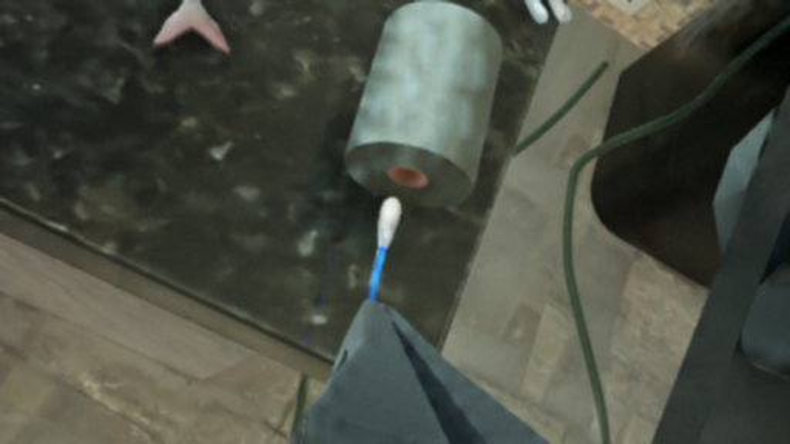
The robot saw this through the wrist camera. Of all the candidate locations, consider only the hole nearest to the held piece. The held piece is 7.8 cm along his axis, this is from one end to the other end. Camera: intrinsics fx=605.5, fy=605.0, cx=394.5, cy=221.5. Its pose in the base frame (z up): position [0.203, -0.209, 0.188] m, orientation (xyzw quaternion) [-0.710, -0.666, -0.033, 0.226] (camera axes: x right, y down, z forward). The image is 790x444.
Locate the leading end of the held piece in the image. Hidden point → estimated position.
[393, 199]
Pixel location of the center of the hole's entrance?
[407, 177]
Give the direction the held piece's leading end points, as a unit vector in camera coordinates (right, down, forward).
[0.18, -0.84, 0.50]
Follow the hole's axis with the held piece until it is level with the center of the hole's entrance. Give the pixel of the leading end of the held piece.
[398, 181]
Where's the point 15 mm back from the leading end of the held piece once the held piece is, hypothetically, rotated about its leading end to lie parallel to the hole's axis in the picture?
[380, 246]
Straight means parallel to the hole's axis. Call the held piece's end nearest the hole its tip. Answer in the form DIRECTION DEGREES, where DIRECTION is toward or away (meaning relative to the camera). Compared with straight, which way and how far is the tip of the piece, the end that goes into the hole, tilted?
away 8.6
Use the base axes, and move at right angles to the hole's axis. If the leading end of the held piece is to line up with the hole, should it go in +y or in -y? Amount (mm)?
1.1 mm +y
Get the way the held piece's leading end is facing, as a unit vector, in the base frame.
[-0.92, 0.36, -0.15]
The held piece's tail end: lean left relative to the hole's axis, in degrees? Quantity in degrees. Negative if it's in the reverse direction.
-2.1
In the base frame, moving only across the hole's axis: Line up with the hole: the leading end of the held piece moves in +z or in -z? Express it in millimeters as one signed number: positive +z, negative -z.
4.8
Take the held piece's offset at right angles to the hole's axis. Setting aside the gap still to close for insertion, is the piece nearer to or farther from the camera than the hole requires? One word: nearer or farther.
farther
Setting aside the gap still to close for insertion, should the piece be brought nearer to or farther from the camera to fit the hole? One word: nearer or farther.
nearer
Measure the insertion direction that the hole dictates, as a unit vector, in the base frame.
[-0.93, 0.36, 0.00]
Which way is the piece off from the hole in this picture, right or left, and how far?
Left, 2.4 mm
